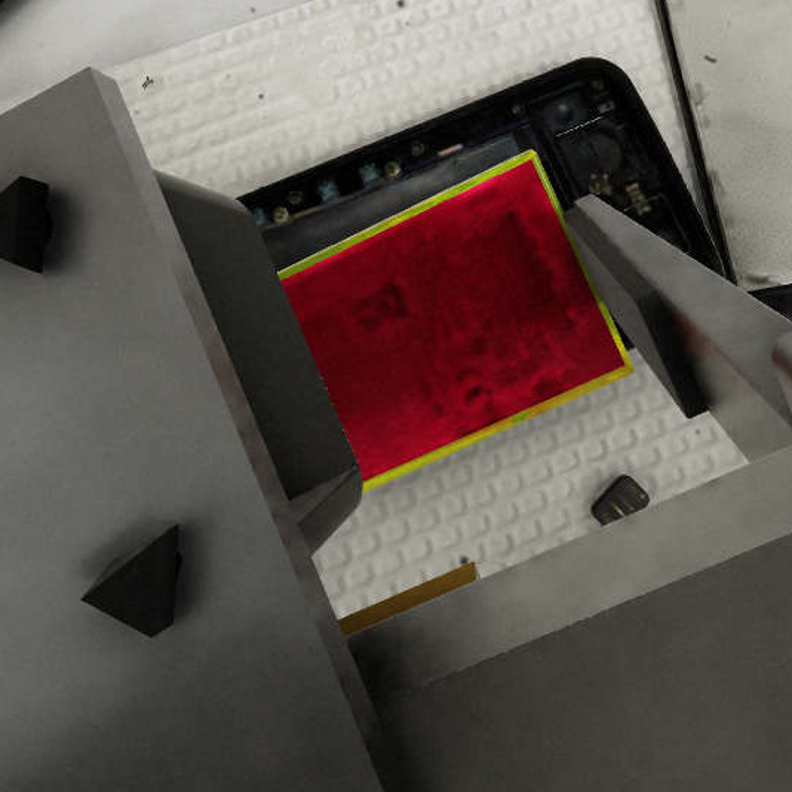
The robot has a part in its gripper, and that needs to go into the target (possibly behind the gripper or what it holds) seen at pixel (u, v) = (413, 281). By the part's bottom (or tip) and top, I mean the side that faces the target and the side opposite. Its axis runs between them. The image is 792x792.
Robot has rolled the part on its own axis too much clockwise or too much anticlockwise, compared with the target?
anticlockwise
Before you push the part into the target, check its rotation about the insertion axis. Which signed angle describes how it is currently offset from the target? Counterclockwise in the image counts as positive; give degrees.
+3°
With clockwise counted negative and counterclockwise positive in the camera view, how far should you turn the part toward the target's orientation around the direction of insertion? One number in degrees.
-3°
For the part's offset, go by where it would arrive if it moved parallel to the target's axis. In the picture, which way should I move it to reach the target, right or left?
right
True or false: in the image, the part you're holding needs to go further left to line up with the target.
False
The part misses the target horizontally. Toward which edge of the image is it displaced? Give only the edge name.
left
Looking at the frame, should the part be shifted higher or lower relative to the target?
Higher
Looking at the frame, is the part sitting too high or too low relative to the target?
Too low
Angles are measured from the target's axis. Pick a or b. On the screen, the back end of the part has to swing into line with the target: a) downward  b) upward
b
